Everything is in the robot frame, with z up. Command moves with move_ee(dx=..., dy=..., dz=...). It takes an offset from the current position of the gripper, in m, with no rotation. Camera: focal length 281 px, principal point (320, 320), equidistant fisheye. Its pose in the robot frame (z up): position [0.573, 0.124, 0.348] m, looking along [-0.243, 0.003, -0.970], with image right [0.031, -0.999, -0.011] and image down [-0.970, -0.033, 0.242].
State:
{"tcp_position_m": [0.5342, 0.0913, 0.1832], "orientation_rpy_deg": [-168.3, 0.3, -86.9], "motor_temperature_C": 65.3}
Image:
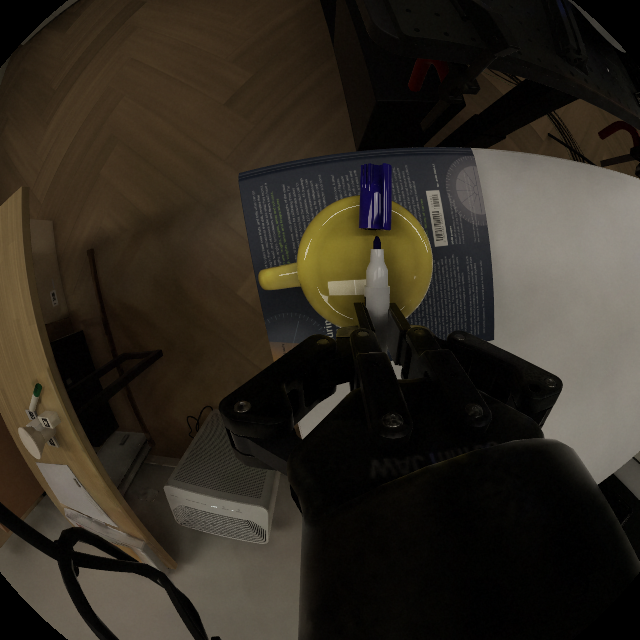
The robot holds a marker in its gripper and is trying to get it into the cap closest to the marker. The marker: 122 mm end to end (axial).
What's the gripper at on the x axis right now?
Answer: 0.5342 m
